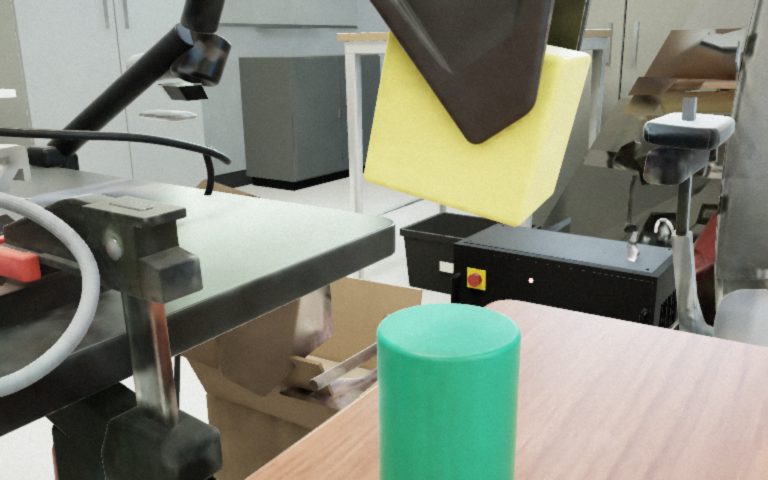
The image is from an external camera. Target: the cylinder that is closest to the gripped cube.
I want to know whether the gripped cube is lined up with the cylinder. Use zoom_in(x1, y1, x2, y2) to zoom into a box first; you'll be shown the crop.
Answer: zoom_in(310, 60, 690, 440)
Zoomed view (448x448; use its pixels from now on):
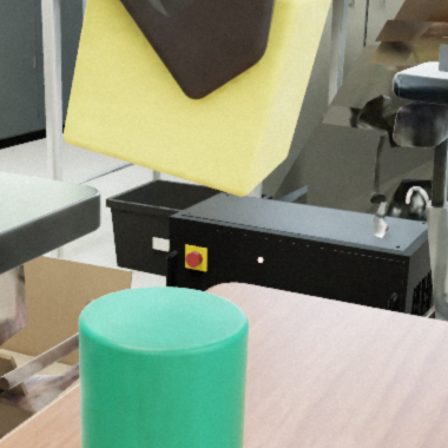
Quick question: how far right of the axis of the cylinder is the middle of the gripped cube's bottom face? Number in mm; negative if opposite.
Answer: 2.4
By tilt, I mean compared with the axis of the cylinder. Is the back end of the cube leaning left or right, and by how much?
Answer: Right, 11°
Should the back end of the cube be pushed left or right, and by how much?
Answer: Left, 11°
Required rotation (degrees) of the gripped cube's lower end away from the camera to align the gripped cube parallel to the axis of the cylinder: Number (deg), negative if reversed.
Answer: -4
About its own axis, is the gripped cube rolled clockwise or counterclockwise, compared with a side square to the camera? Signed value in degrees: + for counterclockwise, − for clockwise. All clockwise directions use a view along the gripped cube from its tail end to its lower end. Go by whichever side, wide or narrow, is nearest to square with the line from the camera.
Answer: -16
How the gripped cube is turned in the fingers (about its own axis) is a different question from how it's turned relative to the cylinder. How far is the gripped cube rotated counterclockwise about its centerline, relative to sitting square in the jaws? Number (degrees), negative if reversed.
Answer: -1
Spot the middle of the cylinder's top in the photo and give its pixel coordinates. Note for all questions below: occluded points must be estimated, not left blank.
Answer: (163, 314)
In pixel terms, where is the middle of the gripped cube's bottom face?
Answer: (179, 152)
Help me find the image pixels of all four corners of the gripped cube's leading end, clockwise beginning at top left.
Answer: (58, 143), (128, 116), (287, 161), (245, 200)
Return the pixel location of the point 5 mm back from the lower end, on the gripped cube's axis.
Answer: (186, 123)
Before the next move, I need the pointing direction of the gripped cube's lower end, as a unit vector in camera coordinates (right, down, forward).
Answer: [-0.18, 0.92, 0.34]
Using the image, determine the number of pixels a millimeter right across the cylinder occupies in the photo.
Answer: 5.8
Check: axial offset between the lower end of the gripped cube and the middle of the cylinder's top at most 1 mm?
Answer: no
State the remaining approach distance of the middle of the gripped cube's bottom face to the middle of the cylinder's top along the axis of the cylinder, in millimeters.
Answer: 28.7 mm
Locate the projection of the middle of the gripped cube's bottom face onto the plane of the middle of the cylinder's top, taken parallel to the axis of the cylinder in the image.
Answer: (177, 315)
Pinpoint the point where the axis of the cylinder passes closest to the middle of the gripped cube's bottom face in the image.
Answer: (164, 152)
